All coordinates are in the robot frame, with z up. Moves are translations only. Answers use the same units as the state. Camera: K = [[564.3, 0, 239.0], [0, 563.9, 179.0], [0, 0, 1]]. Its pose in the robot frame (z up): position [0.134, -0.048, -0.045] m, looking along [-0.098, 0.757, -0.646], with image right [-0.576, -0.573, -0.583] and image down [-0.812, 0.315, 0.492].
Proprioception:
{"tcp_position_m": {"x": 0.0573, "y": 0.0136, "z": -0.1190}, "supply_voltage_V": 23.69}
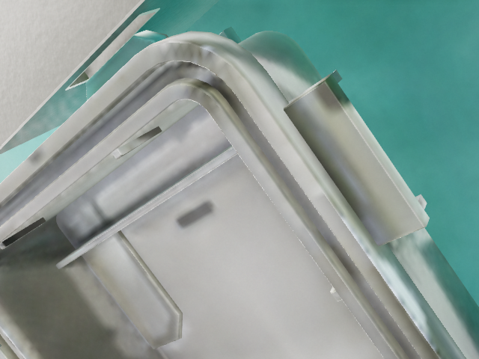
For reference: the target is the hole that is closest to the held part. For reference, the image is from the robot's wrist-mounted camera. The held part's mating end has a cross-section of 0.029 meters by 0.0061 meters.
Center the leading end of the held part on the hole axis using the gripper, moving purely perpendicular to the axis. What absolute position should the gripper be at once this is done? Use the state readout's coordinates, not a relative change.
{"x": 0.0573, "y": 0.0152, "z": -0.1201}
